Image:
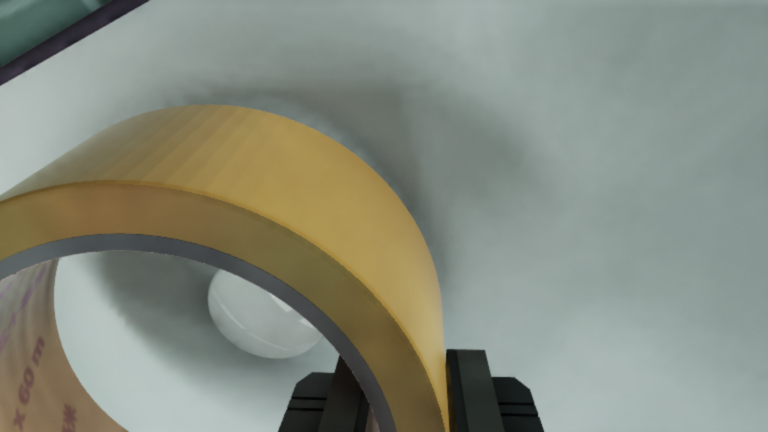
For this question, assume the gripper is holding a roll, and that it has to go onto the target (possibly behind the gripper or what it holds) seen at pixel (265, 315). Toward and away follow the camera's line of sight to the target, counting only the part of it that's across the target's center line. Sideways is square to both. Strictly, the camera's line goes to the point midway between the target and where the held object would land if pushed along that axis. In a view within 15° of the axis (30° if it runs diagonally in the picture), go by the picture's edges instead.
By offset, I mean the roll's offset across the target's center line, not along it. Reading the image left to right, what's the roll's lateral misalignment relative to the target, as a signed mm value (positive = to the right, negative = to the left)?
-8.1 mm
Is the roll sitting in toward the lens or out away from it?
in
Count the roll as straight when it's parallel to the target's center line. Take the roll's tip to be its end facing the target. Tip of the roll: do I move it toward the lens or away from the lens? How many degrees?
Toward the lens, 11°
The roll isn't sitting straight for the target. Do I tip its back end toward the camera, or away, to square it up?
Away
